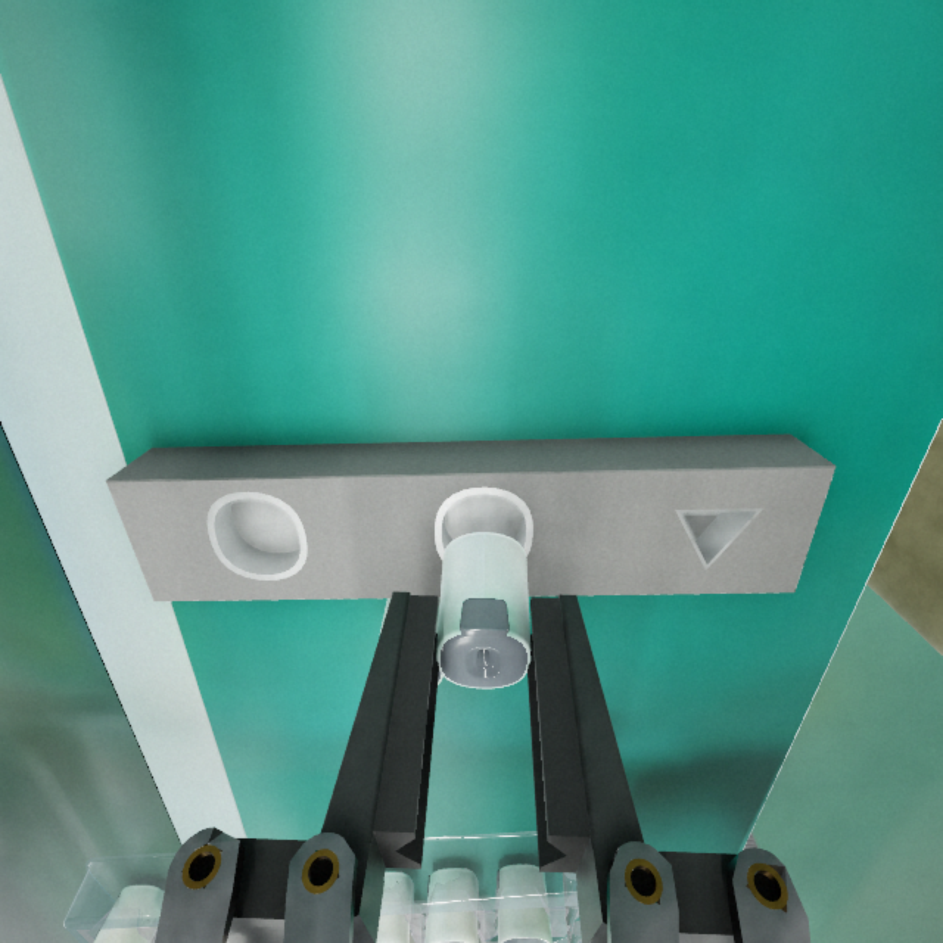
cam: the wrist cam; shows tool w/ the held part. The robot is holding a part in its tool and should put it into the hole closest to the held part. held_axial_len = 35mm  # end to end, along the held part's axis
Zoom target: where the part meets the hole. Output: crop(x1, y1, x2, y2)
crop(370, 410, 610, 650)
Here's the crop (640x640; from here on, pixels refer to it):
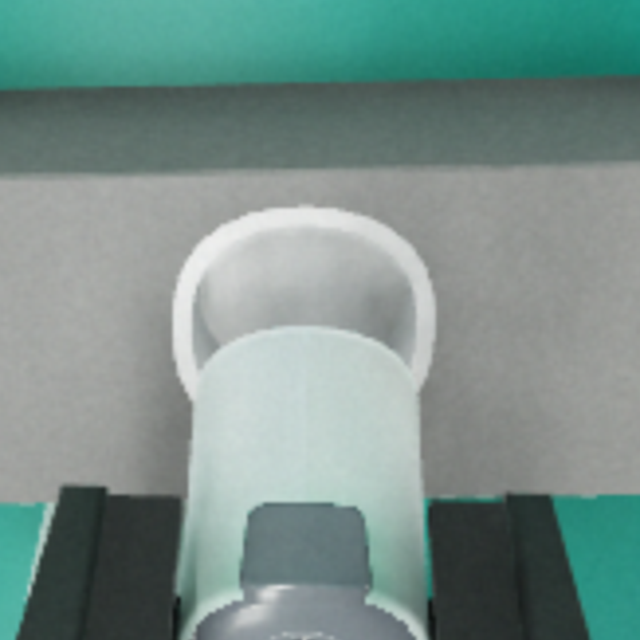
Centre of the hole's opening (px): [303, 332]
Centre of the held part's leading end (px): [305, 412]
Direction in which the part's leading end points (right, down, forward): [0.03, -0.61, 0.79]
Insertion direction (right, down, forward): [0.01, -0.45, 0.89]
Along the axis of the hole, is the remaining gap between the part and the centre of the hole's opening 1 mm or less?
No
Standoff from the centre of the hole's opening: 10.3 mm
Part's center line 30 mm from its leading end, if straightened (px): [308, 591]
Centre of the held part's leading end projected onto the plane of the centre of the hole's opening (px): [305, 364]
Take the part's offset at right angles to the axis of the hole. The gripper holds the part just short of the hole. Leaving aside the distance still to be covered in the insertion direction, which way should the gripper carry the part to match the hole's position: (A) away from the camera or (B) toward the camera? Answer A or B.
B
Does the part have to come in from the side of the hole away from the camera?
Yes
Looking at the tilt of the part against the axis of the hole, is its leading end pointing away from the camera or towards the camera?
Towards
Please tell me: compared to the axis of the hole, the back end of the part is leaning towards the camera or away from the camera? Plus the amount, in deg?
Away, 11°
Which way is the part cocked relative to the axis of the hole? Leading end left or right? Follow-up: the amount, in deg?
Right, 1°
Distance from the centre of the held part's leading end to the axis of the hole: 4.9 mm
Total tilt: 11°
